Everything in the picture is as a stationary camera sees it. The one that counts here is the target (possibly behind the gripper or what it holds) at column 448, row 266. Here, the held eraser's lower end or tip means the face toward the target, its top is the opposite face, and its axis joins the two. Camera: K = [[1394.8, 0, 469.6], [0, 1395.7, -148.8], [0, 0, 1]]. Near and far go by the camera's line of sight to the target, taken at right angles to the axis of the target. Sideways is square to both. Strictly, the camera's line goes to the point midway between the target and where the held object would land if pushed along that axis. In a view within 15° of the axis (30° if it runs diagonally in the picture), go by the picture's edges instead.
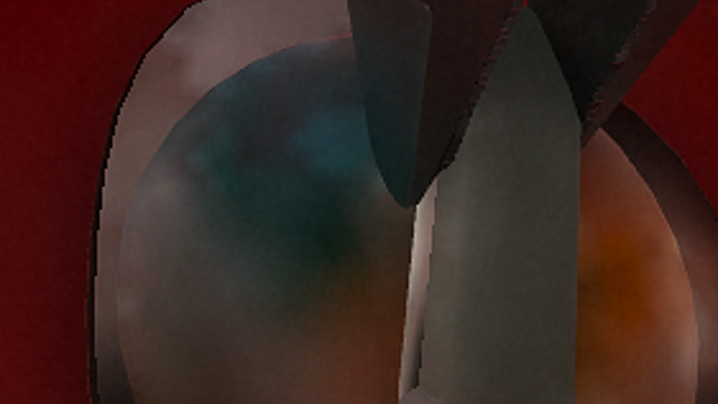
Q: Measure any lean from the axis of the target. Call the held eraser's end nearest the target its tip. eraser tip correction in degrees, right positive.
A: 6.2
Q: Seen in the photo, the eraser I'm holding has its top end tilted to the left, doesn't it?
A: No
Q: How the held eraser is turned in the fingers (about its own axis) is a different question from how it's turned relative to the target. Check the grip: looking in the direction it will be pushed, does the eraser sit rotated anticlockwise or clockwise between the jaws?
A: It sits rotated clockwise between the jaws.
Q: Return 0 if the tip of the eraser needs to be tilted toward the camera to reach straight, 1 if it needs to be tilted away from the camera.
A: 0
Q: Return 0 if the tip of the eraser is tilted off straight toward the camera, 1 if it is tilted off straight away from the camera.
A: 1
